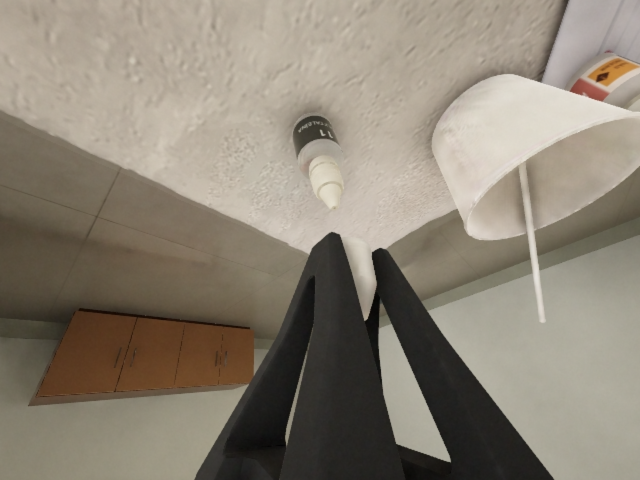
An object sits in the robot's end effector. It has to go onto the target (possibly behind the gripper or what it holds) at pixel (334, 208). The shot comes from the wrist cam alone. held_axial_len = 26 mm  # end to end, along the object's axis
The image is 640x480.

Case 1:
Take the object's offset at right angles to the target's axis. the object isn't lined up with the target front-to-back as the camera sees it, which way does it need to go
forward, toward the camera

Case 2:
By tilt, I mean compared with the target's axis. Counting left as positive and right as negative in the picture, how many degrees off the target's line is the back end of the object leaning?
6°

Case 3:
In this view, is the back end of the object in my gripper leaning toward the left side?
Yes
